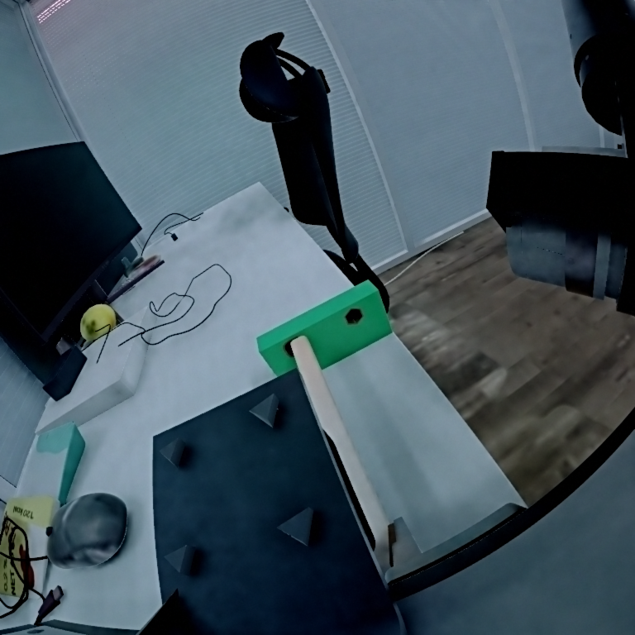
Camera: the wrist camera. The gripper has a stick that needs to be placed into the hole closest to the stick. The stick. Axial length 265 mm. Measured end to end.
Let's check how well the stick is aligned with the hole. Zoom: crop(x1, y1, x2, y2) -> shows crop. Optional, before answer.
crop(240, 310, 340, 410)
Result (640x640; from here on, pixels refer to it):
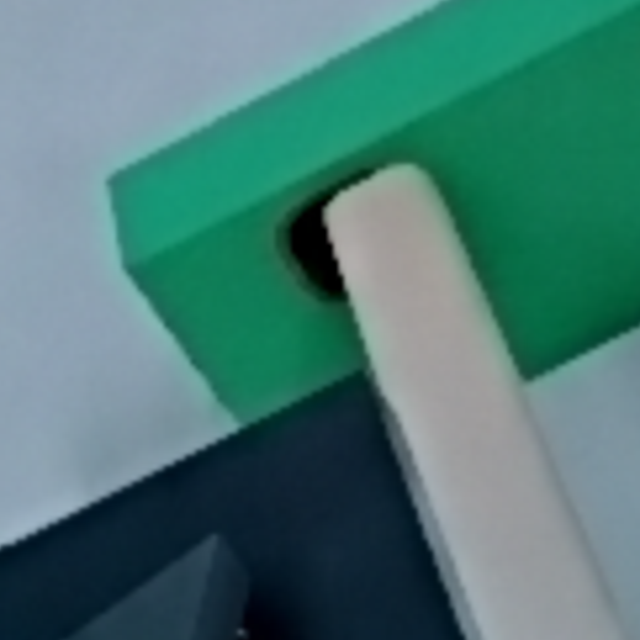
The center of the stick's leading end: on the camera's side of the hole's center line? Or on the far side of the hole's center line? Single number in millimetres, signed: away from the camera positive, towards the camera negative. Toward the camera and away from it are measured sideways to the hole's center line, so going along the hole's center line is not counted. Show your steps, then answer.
Leading end at (385, 215), hole at (358, 236)
Gap along the axis ≈ 1.8 mm
Pushed straight in, it lands at (382, 207)
Its miss has a component of 19.0 px towards the camera
Scale that way ≈ 6.92 px/mm
Offset = 19.0 / 6.92 = 2.7 mm
Final answer: -2.7
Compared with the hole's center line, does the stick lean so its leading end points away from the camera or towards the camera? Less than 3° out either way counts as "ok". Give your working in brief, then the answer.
If it were straight, the stick would be seen about 37° from end-on
It's seen about 37° from end-on
Its back end leans 37 - 37 = 0°
Final answer: ok
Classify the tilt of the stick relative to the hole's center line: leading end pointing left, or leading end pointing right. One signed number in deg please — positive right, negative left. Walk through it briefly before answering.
Leading end at (385, 215)
50 mm back along its center line: (499, 511)
If it were straight, that would be at (500, 506)
The difference has a component of 2.1 px left
At about 10.47 px/mm, that's 2.1 / 10.47 = 0.2 mm
Its back end leans asin(0.2 / 50) = 0° that way
Final answer: 0
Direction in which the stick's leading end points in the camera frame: [-0.26, -0.50, 0.83]
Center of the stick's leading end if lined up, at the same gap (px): (361, 245)
